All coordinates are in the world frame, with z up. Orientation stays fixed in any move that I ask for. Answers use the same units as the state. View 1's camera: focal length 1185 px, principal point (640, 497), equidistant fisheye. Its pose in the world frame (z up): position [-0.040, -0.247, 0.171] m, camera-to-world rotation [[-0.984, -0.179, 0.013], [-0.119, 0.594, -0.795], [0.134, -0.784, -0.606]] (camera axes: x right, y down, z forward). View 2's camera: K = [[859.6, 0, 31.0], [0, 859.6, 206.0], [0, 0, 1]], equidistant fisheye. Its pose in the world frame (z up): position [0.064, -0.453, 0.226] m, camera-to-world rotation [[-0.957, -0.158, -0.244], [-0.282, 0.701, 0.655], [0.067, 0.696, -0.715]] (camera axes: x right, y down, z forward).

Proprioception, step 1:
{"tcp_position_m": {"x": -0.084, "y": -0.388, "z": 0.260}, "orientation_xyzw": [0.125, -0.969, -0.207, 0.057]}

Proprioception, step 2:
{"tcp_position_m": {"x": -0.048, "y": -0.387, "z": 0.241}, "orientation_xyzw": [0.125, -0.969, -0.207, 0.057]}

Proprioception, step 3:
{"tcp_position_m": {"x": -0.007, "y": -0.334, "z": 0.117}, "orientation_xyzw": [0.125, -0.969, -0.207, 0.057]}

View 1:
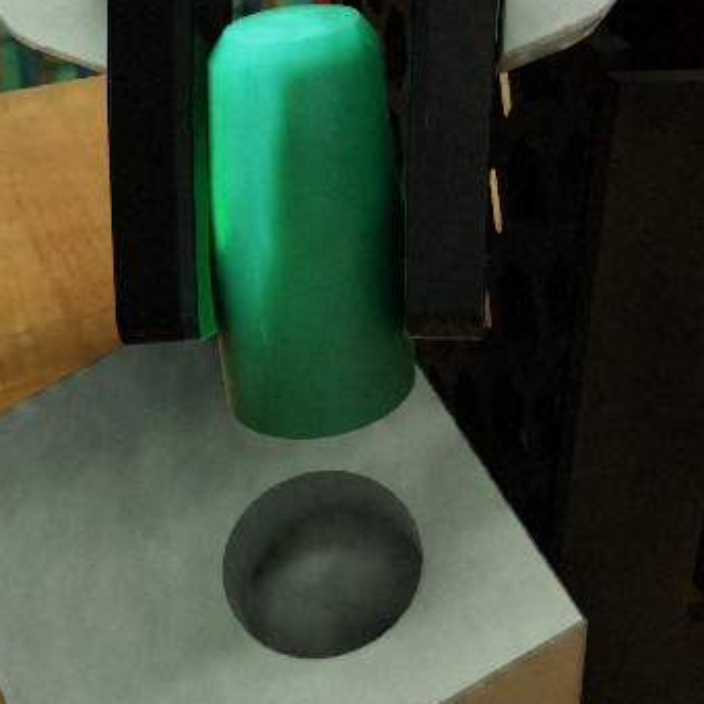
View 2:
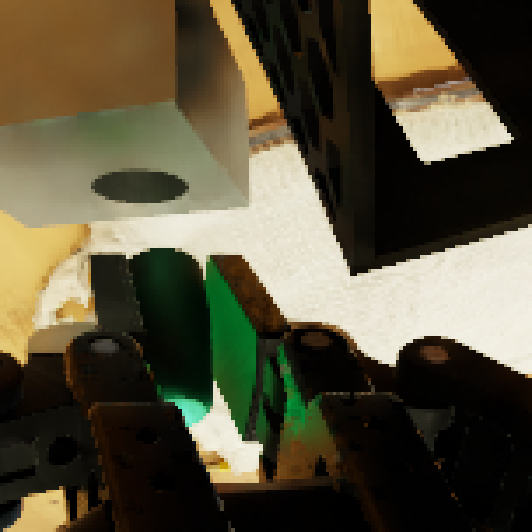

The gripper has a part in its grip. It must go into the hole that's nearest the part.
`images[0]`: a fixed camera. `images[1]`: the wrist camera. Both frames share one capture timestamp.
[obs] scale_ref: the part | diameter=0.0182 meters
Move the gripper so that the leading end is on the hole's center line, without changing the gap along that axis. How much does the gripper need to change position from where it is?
{"x": 0.001, "y": 0.008, "z": -0.004}

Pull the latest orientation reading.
[0.125, -0.969, -0.207, 0.057]

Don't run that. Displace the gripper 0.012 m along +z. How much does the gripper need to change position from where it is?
{"x": 0.000, "y": 0.000, "z": 0.012}
